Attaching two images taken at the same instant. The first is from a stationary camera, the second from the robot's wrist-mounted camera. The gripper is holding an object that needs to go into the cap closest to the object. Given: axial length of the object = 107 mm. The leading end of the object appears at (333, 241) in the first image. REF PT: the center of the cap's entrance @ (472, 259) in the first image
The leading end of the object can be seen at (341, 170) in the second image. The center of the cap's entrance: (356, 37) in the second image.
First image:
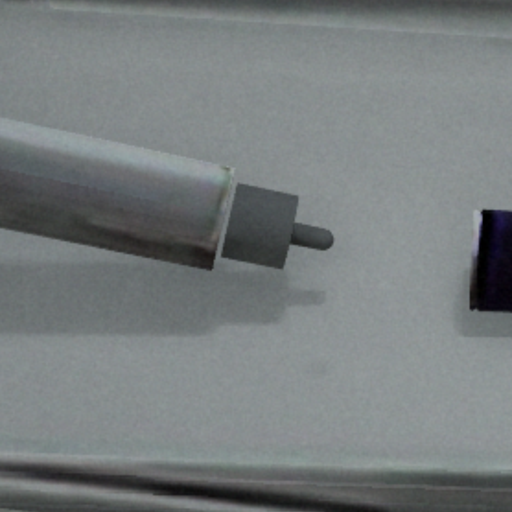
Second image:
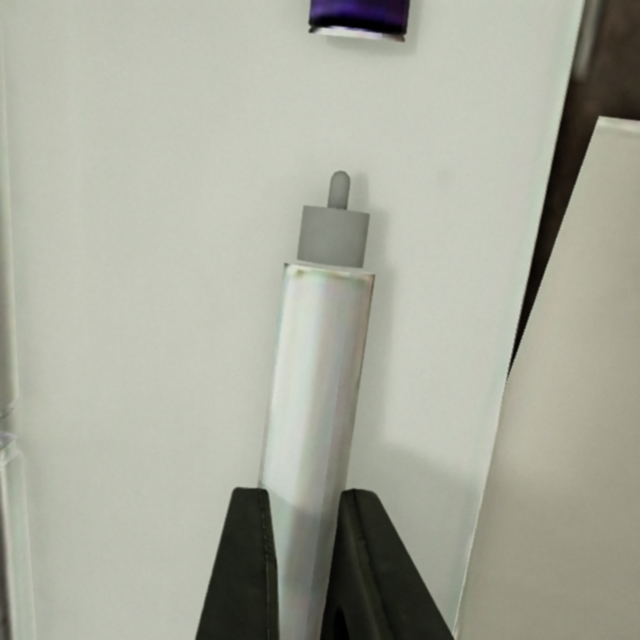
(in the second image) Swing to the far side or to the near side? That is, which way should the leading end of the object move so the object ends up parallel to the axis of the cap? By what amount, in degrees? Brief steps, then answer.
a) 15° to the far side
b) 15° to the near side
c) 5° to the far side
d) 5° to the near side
Leading end at (341, 170)
50 mm back along its center line: (296, 519)
If it were straight, that would be at (309, 481)
The difference has a component of 48.1 px to the near side
At about 3.83 px/mm, that's 48.1 / 3.83 = 12.6 mm
Its back end leans asin(12.6 / 50) = 15° that way, so its leading end points to the far side
Answer: b

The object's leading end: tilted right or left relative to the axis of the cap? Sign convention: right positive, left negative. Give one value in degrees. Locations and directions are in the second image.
1

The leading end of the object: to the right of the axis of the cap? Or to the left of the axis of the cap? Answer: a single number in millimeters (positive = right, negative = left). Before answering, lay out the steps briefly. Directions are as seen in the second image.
Leading end at (341, 170), cap at (356, 37)
Gap along the axis ≈ 17.1 mm
Pushed straight in, it lands at (355, 37)
Its miss has a component of 0.8 px left
Scale that way ≈ 7.68 px/mm
Offset = 0.8 / 7.68 = 0.1 mm
Answer: -0.1

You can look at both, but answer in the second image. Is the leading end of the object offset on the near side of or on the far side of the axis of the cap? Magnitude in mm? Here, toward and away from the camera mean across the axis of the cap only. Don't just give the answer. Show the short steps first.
The second image: leading end at (341, 170), cap at (356, 37)
The first image: leading end at (333, 241), cap at (472, 259)
Let g be the gap along the axis, d the offset away from the second image's camera, and s the offset to the right in the second image
s ≈ -0.1 mm
In the second image it looks 17.1 mm out along the axis: 1.0 g = 17.1
In the first image it looks -1.4 mm across the axis (down is positive): 0.56 d + 0.83 s = -1.4
Solving: g = 17.1 mm, d = -2.4 mm
Answer: Near side, 2.4 mm
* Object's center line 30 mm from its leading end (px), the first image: (81, 189)
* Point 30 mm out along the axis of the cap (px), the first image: (231, 248)
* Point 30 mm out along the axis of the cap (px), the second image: (333, 256)
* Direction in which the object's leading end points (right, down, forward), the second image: [0.13, -0.99, -0.11]
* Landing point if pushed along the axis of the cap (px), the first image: (472, 248)
